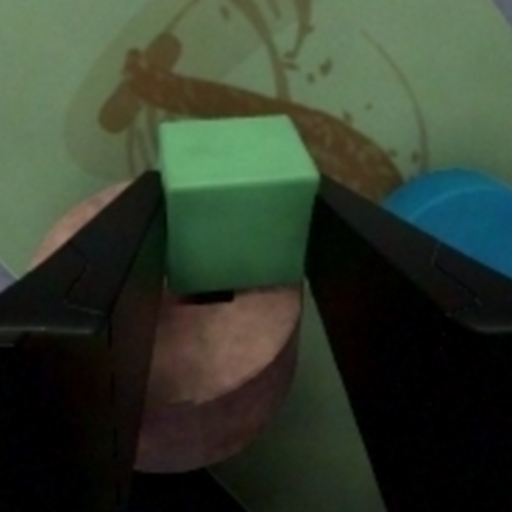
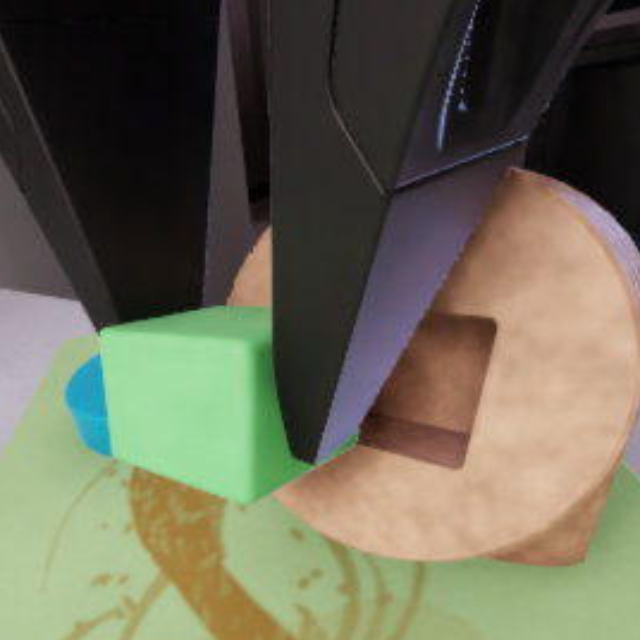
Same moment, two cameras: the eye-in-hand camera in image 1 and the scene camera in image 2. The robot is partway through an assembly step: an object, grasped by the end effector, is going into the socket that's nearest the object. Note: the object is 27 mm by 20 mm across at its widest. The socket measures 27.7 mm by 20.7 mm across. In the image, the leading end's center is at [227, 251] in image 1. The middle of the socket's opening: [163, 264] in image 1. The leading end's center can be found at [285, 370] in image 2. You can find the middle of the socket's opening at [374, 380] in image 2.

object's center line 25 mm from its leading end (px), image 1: [233, 154]
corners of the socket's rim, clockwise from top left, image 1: [102, 231], [224, 223], [235, 302], [92, 312]
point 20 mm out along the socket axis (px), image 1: [156, 191]
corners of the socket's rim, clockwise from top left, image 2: [296, 299], [500, 318], [462, 472], [284, 424]
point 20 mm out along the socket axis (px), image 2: [303, 413]
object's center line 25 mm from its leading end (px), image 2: [175, 408]
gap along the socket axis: 1.7 mm
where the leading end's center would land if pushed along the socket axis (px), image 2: [291, 368]
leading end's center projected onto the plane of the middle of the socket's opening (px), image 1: [227, 257]
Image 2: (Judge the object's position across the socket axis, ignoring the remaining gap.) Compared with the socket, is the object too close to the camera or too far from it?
Too far
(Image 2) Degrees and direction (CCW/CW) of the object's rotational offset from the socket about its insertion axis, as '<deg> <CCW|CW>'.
4 CCW
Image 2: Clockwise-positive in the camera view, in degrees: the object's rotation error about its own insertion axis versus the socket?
-4°
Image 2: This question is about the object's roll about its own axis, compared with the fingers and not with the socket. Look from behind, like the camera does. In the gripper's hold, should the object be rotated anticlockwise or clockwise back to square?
It should be rotated clockwise by 6 degrees.
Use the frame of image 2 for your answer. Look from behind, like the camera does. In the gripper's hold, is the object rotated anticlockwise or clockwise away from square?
It's rotated anticlockwise by 6 degrees.
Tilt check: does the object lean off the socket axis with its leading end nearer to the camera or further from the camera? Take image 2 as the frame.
nearer
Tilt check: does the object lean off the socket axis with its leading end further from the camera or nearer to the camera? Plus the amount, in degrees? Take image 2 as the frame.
nearer, 3°
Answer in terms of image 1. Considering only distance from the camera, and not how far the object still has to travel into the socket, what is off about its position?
It is too far from the camera
